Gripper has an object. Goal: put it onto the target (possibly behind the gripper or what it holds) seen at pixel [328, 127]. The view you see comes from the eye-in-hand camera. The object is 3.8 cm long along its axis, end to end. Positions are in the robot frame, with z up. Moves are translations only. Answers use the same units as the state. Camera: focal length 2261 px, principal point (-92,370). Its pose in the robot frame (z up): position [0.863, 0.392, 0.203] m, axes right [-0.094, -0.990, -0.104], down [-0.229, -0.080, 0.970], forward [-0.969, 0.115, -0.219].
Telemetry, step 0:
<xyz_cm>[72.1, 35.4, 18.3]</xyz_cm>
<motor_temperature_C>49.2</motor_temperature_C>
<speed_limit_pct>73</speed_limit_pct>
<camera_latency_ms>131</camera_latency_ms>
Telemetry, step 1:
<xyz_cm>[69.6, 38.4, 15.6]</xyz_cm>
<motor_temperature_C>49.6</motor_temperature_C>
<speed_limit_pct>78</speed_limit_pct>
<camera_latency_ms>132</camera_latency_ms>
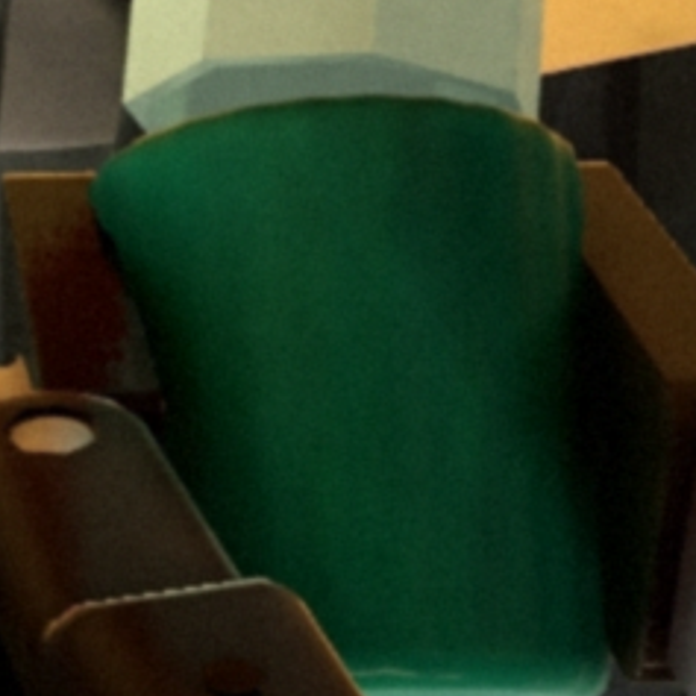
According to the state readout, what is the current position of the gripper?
[69.6, 38.4, 15.6]

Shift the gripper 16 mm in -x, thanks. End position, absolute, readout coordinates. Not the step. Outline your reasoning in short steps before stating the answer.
Now at [69.6, 38.4, 15.6]
Move by [-1.6, 0.0, 0.0]
x: 69.6 - 1.6 = 68.0
y: 38.4 + 0.0 = 38.4
z: 15.6 + 0.0 = 15.6
Final answer: [68.0, 38.4, 15.6]

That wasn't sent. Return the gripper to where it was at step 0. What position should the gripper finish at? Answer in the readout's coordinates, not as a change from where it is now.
[72.1, 35.4, 18.3]

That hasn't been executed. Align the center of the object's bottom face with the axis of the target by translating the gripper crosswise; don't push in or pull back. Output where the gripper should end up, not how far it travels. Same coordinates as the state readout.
[69.9, 38.4, 15.6]
